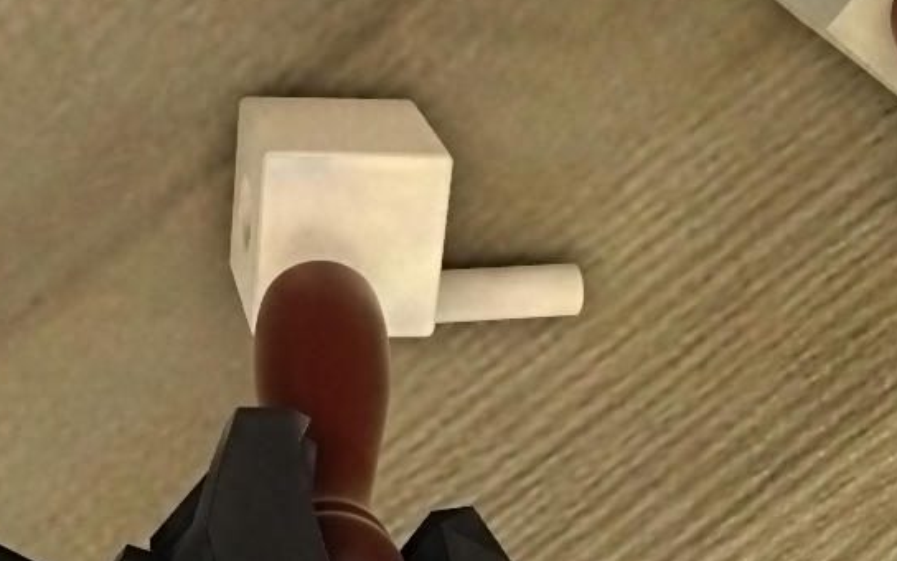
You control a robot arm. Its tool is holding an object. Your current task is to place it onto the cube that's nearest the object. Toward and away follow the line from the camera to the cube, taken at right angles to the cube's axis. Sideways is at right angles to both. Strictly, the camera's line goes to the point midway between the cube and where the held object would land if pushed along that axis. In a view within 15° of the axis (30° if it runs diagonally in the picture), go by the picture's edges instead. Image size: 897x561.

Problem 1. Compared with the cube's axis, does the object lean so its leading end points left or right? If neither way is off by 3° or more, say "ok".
Right

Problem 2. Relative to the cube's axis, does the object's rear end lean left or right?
Left

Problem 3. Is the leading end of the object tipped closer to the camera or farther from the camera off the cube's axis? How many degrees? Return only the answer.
0°

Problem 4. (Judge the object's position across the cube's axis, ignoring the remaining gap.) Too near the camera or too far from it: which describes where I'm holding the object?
Too far from it.

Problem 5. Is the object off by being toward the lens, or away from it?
Away from the lens, 1 mm.

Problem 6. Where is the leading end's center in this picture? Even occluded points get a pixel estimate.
(319, 309)

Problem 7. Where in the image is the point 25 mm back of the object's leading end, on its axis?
(323, 404)

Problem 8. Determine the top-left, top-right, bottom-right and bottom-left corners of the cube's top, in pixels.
(264, 156), (456, 159), (435, 339), (251, 341)

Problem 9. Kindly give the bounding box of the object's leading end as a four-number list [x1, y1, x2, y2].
[259, 257, 379, 361]

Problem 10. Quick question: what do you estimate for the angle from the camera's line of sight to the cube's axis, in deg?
26

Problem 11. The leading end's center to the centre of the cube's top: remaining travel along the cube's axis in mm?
11 mm

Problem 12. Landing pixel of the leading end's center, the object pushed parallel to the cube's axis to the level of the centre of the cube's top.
(307, 277)
